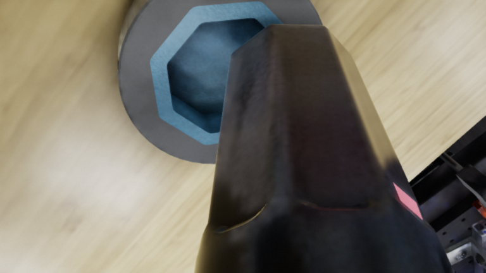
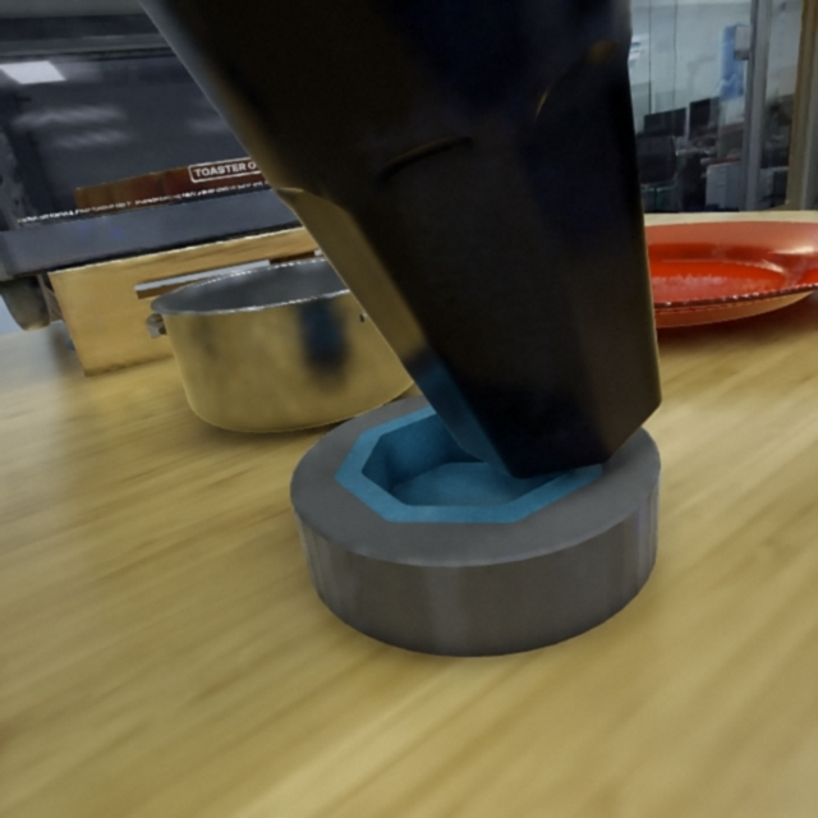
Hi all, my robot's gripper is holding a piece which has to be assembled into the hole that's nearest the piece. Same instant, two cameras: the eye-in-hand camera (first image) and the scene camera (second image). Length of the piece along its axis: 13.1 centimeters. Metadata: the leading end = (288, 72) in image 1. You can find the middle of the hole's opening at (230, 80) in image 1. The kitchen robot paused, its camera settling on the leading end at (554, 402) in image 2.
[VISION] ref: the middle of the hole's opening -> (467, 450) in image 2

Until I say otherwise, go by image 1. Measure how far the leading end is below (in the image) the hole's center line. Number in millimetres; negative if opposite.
-5.8

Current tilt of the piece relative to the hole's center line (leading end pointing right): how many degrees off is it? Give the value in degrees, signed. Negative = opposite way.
14

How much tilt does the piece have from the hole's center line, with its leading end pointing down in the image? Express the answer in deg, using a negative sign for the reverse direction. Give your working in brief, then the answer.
Leading end at (288, 72)
50 mm back along its center line: (301, 172)
If it were straight, that would be at (345, 136)
The difference has a component of 38.5 px down in the image
At about 2.42 px/mm, that's 38.5 / 2.42 = 15.9 mm
Its tail end leans asin(15.9 / 50) = 19° that way, so its leading end points up in the image
Answer: -19
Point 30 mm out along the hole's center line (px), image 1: (249, 113)
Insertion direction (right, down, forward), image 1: [-0.27, -0.55, 0.79]
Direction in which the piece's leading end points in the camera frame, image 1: [-0.02, -0.80, 0.60]
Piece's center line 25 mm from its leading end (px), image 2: (525, 326)
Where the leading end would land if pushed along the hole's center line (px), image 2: (555, 438)
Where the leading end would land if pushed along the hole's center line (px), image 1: (279, 62)

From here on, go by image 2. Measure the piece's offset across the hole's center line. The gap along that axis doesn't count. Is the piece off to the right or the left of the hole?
It's off to the right.

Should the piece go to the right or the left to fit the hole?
It should go to the left.
